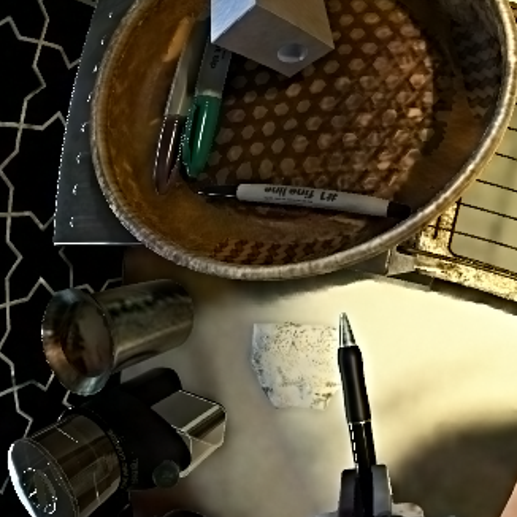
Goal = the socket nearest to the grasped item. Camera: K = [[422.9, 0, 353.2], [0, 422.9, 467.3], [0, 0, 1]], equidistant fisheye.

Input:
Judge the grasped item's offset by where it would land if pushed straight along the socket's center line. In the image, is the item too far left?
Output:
No
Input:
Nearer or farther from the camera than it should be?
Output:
farther
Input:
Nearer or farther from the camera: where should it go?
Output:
nearer
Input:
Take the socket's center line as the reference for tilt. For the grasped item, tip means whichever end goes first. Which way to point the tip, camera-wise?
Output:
Away from the camera.
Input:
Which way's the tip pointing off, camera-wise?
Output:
Toward the camera.
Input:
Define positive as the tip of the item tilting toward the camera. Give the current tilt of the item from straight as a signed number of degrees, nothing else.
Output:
5
